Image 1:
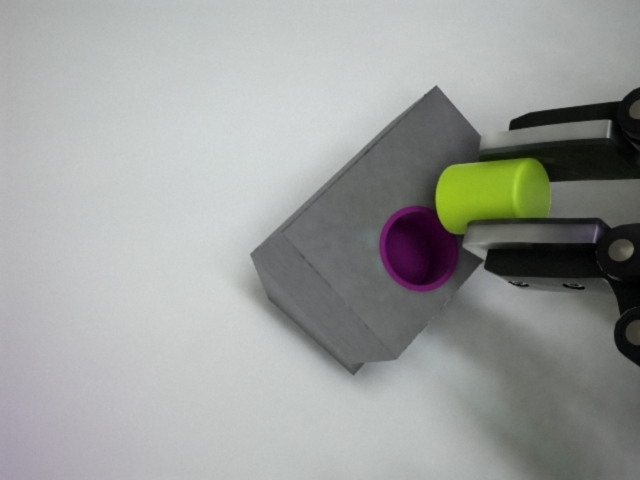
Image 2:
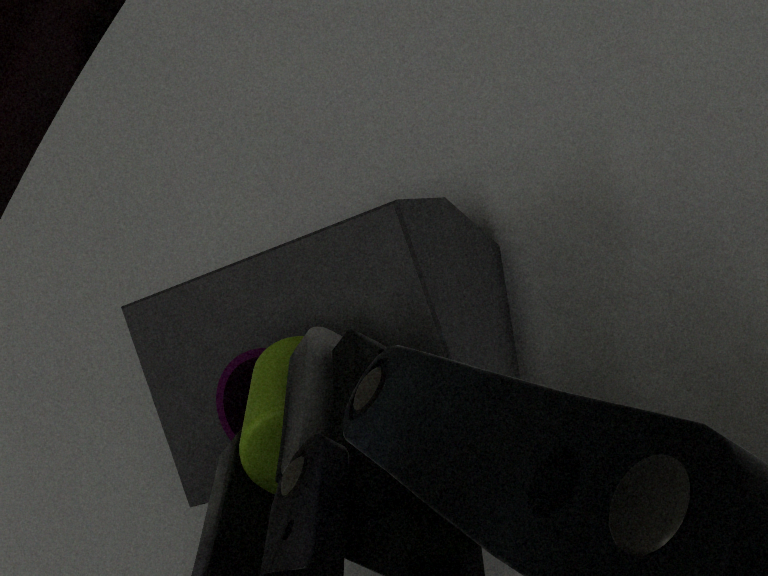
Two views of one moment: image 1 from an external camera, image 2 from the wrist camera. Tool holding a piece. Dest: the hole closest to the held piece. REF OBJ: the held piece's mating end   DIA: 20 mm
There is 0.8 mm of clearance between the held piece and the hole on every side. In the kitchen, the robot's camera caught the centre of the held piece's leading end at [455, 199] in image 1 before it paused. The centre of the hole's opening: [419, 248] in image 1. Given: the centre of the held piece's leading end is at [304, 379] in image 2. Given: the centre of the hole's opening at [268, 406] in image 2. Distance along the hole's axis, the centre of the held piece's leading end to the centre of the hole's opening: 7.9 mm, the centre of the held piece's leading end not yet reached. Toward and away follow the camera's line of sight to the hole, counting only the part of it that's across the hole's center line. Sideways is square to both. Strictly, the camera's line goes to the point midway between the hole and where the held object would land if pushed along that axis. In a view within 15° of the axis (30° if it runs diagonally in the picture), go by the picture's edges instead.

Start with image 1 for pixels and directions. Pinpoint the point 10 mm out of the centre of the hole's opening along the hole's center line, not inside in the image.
[436, 241]

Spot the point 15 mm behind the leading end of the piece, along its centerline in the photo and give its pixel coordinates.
[502, 197]

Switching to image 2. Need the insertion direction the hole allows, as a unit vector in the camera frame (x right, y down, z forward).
[0.35, -0.12, 0.93]

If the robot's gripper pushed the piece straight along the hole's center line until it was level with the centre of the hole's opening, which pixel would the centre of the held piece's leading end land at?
[321, 370]

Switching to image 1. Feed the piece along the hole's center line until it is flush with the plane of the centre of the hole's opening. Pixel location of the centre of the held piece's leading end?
[441, 206]

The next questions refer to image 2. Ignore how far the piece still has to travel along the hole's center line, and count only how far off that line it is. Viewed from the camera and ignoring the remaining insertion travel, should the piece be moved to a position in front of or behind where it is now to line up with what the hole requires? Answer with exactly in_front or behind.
behind

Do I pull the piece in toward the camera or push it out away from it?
Push it out away from the camera, 14.9 mm.

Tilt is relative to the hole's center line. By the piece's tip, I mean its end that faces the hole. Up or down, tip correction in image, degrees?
Down 27.1°

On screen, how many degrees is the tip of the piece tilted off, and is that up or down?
27.1°, up

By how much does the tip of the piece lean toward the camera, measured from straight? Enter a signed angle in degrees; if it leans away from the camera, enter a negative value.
-9.3°

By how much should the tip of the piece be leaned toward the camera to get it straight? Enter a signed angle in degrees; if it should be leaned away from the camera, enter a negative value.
9.3°

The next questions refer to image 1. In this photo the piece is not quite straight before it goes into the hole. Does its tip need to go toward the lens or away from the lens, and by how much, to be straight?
Away from the lens, 21.6°

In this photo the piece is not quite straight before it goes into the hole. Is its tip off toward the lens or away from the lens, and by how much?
Toward the lens, 21.6°
